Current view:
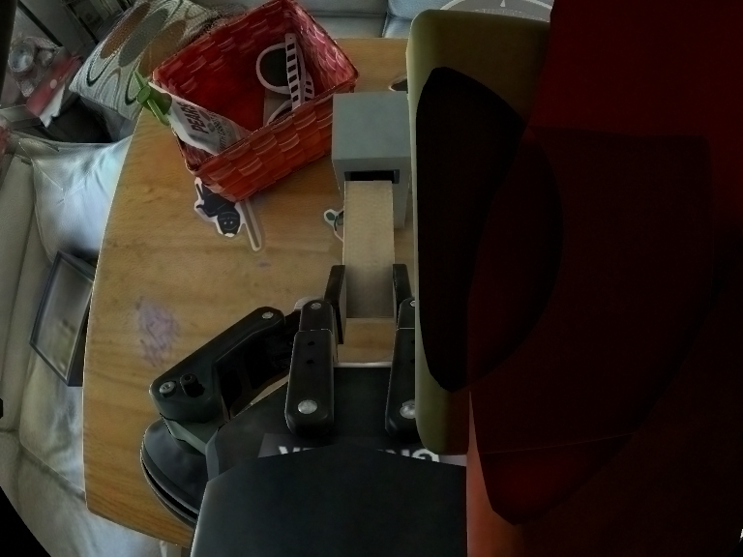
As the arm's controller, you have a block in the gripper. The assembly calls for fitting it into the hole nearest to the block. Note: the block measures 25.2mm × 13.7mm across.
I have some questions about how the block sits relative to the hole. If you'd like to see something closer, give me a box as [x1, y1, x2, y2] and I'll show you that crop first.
[270, 120, 560, 410]
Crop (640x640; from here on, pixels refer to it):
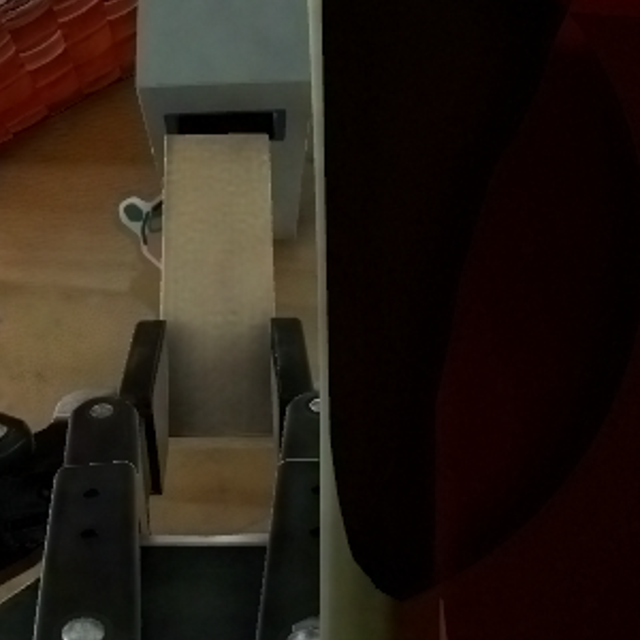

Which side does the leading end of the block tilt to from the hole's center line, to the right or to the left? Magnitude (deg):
right, 1°

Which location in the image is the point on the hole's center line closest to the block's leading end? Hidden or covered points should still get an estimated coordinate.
(226, 158)

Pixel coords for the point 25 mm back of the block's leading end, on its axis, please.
(217, 237)

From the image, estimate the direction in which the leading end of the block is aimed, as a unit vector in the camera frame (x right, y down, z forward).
[-0.01, -0.95, 0.30]

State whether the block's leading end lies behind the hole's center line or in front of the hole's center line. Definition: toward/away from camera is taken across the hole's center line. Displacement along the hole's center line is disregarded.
in front

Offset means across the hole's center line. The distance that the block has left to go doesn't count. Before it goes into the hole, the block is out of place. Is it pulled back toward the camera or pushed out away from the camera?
Pulled back

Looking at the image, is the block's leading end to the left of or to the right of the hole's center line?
left

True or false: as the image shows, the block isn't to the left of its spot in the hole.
False

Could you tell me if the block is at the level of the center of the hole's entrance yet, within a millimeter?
no

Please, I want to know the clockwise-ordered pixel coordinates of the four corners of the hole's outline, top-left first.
(173, 116), (276, 112), (275, 139), (178, 142)

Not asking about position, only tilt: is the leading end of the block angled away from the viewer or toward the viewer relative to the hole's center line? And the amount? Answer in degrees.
away, 4°

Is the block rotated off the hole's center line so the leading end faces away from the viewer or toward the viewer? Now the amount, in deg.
away, 4°

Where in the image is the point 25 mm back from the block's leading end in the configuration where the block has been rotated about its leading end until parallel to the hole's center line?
(219, 240)

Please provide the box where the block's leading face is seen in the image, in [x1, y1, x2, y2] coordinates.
[165, 132, 268, 162]

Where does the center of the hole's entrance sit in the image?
(225, 127)

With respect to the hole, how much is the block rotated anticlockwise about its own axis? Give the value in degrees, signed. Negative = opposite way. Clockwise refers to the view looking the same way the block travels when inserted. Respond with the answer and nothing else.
-2

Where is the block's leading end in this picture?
(217, 147)
